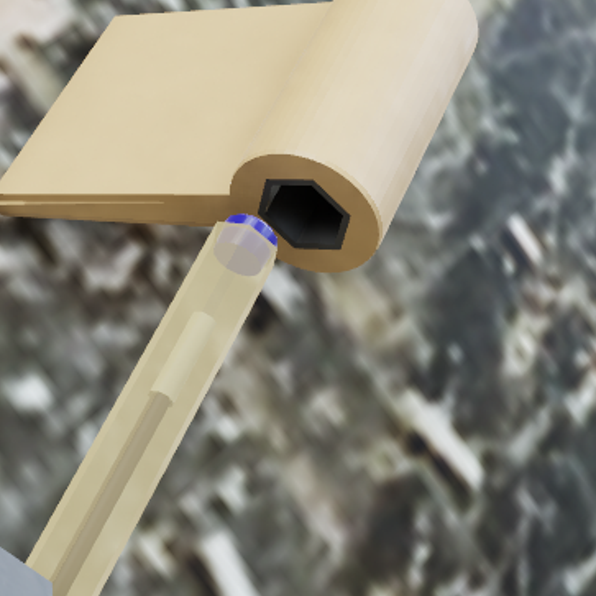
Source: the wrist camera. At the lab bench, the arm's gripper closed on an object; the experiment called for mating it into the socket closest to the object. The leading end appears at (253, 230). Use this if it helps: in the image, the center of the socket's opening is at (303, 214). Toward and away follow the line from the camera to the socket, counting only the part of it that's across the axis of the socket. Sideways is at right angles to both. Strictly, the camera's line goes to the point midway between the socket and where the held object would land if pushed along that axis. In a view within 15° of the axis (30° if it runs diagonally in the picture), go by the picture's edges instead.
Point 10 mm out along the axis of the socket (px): (269, 279)
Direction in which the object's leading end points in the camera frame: [0.37, -0.76, 0.53]
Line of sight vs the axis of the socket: 49 degrees
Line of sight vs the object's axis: 58 degrees
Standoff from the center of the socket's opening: 6.8 mm
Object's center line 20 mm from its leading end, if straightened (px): (176, 369)
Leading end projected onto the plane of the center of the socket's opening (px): (277, 186)

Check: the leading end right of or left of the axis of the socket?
Left

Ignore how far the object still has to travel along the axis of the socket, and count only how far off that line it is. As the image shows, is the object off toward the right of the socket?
No

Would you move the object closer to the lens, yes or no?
No

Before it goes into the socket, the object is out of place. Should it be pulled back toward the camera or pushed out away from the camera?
Pushed out

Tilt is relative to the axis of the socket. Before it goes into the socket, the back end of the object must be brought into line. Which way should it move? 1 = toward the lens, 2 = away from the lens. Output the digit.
1

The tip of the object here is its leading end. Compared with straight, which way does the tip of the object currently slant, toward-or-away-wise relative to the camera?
Toward the camera
